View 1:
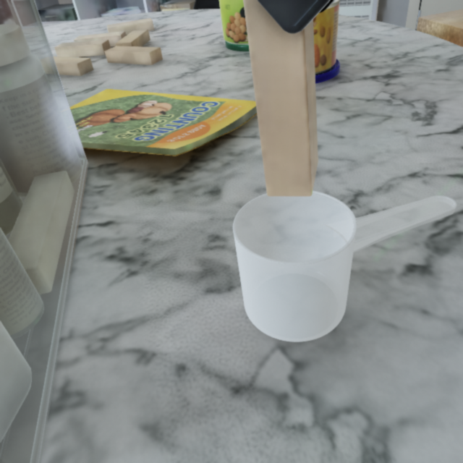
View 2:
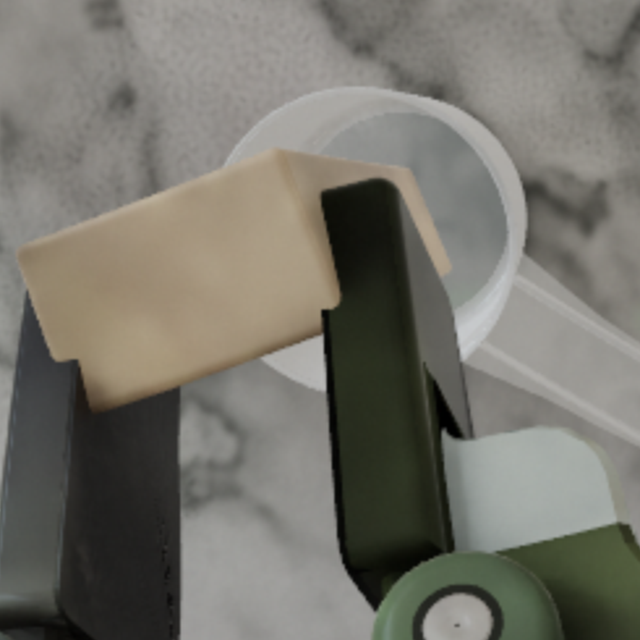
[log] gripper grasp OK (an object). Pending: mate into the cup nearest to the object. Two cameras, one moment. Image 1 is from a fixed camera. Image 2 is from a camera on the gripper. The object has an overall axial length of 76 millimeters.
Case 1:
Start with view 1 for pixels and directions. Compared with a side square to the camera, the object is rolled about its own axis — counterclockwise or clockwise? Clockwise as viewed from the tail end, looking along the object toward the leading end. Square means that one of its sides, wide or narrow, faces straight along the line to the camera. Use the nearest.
Clockwise

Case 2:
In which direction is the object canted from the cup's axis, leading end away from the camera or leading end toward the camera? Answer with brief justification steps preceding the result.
Leading end at (293, 179)
30 mm back along its center line: (287, 96)
If it were straight, that would be at (293, 97)
The difference has a component of 1.1 px away from the camera
At about 1.15 px/mm, that's 1.1 / 1.15 = 1.0 mm
Its tail end leans asin(1.0 / 30) = 2° that way, so its leading end points toward the camera
So: Toward

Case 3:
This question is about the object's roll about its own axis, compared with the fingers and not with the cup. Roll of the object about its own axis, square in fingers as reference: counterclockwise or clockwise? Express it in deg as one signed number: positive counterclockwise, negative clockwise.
8

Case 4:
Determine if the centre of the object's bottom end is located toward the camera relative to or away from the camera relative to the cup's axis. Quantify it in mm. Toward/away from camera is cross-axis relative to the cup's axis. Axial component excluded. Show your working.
Leading end at (293, 179), cup at (293, 221)
Gap along the axis ≈ 18.0 mm
Pushed straight in, it lands at (294, 218)
Its miss has a component of 2.9 px away from the camera
Scale that way ≈ 1.55 px/mm
Offset = 2.9 / 1.55 = 1.9 mm
So: Away, 1.9 mm

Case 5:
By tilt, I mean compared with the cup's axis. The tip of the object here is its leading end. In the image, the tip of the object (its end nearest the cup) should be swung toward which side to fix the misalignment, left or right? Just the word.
left

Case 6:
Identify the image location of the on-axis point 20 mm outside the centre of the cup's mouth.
(292, 176)

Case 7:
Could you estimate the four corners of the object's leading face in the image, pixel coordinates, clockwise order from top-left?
(278, 163), (318, 162), (312, 197), (266, 197)

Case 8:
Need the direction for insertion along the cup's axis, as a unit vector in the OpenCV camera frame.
[0.10, 0.78, 0.61]

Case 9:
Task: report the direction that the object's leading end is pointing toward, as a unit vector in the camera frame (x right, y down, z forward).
[0.16, 0.80, 0.58]

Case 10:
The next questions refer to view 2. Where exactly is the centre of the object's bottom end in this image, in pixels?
(347, 252)

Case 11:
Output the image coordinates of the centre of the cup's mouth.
(357, 243)

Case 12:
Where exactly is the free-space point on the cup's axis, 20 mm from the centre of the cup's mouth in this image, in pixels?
(331, 258)

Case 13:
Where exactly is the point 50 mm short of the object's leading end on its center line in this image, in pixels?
(253, 272)

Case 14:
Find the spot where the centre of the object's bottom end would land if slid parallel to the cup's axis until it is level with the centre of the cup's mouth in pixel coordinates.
(369, 239)
